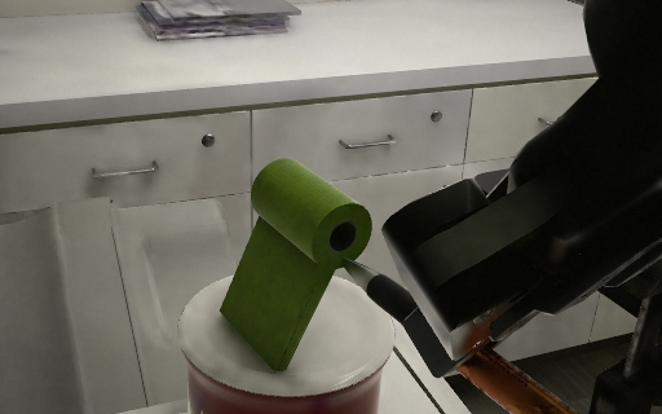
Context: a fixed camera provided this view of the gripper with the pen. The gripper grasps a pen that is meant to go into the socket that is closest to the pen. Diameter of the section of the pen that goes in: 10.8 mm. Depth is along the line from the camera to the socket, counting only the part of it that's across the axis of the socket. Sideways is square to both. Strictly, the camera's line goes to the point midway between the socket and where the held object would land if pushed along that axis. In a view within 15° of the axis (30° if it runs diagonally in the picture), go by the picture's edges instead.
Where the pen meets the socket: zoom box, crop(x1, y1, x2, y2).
crop(310, 200, 450, 340)
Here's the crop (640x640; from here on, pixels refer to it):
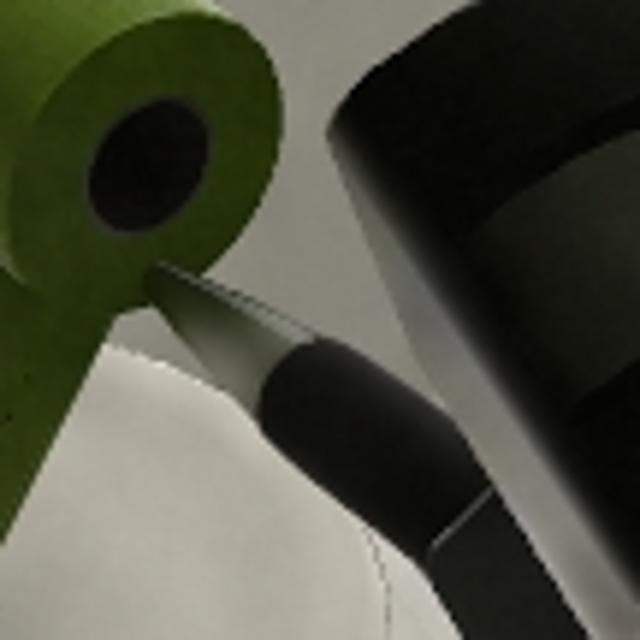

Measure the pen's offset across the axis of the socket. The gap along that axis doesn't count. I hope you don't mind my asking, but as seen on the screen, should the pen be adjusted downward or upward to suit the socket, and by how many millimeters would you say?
Upward, 6.9 mm

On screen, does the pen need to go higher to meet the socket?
Yes

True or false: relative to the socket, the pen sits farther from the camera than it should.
True

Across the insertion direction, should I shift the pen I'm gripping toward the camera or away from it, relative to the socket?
I should shift it toward the camera.

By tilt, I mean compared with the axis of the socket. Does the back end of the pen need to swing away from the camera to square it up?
No

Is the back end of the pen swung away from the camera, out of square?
Yes
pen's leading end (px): (155, 277)
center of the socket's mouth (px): (149, 166)
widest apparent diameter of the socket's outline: 143 px
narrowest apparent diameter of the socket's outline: 101 px
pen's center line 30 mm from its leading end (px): (392, 458)
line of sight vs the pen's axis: 50°
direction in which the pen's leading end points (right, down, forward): [-0.60, -0.42, 0.69]
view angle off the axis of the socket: 45°
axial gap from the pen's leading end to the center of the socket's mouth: 1.7 mm
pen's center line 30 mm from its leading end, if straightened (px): (376, 452)
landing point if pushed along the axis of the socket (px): (144, 268)
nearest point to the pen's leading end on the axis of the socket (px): (160, 175)
